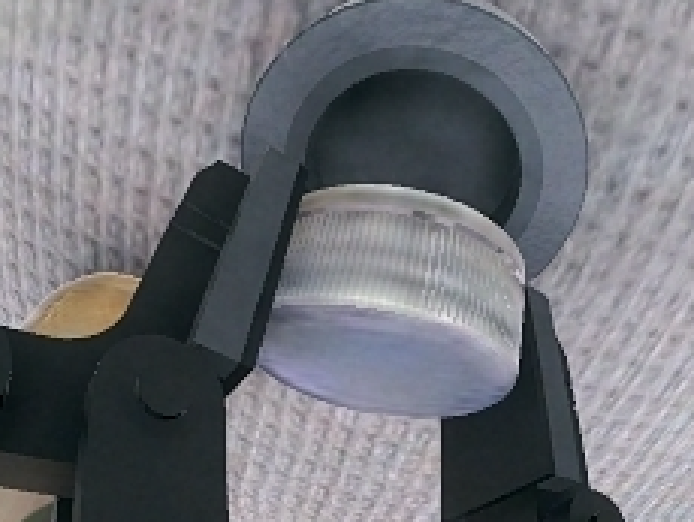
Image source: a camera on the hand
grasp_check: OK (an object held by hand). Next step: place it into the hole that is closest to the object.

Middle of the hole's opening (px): x=411, y=177
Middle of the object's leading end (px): x=393, y=268
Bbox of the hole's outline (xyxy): [304, 69, 521, 270]
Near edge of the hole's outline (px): x=429, y=70
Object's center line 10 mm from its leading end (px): x=382, y=325
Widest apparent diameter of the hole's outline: 218 px
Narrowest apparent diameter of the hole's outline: 199 px
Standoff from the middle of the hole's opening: 26.0 mm
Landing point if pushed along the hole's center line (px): x=406, y=196

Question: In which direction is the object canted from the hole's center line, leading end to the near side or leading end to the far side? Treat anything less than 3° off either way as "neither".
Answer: Near side

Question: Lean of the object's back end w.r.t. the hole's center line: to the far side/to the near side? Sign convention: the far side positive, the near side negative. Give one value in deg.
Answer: 25

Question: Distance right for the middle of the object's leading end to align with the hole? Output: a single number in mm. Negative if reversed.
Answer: 0.3

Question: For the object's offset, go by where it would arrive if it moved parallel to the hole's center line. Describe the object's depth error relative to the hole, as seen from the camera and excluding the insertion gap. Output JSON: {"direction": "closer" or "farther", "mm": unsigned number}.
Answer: {"direction": "farther", "mm": 4.2}

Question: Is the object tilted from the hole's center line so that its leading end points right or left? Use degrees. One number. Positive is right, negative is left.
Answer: 0

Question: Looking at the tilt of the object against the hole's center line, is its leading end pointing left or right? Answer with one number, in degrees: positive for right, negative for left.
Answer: 0
